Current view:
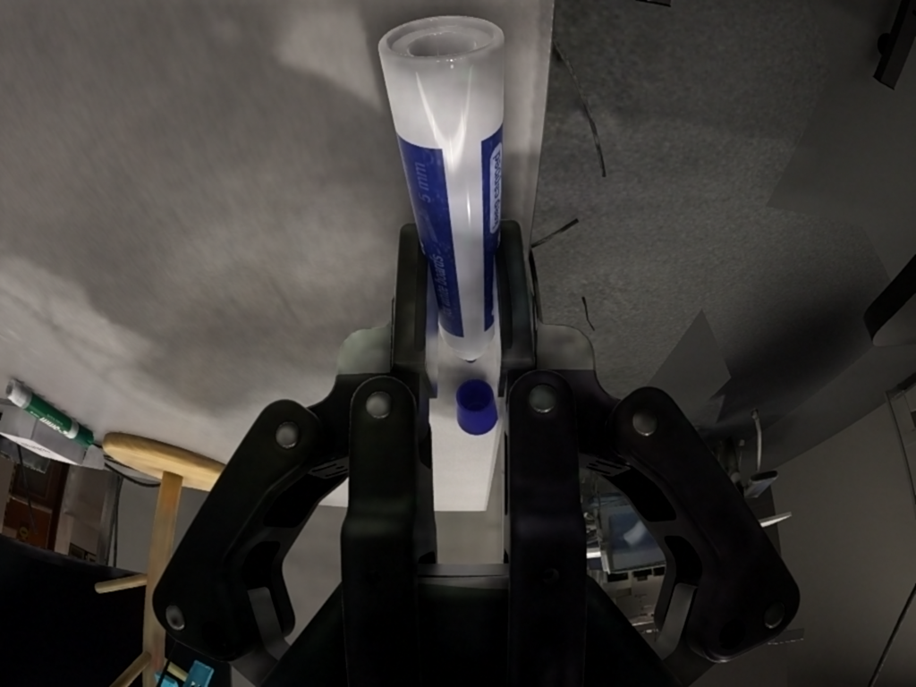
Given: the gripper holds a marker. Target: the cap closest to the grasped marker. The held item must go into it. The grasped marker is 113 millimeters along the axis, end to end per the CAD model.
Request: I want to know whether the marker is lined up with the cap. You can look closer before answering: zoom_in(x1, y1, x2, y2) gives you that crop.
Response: zoom_in(390, 310, 550, 470)
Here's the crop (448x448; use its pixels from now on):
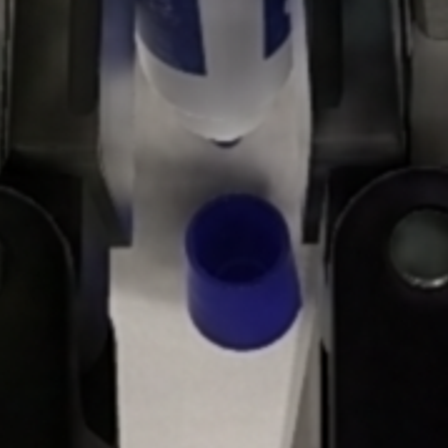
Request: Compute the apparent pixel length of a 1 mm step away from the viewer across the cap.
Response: 6.3
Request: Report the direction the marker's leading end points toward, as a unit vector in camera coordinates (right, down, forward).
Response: [0.06, 0.43, 0.90]
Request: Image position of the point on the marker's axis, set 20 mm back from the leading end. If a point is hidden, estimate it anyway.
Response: (222, 68)
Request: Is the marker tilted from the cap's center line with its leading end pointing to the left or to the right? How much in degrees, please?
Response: Left, 1°
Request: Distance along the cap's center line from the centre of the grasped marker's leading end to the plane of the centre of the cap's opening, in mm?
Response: 24.3 mm
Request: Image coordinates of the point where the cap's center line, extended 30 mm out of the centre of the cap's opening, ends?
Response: (226, 138)
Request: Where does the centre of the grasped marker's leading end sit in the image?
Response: (227, 138)
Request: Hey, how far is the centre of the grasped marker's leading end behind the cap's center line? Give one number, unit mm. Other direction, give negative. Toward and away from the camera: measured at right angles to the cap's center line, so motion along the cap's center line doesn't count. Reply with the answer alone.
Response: 3.2
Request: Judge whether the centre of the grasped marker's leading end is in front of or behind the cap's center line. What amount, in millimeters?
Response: Behind, 3.2 mm
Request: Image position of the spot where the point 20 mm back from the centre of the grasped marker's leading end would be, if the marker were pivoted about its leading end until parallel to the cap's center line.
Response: (218, 52)
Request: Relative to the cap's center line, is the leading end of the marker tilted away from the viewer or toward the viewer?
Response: Away
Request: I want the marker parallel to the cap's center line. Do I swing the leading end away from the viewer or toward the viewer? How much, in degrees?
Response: Toward, 6°
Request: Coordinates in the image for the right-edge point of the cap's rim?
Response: (283, 234)
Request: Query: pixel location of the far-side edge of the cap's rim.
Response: (232, 198)
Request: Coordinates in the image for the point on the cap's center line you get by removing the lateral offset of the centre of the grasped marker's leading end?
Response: (228, 160)
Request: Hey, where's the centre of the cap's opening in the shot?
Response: (237, 239)
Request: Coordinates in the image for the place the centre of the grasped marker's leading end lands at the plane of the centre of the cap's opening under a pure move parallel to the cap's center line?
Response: (236, 219)
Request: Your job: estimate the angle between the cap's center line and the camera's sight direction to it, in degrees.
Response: 24°
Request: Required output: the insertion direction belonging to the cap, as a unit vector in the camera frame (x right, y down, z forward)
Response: [0.08, 0.52, 0.85]
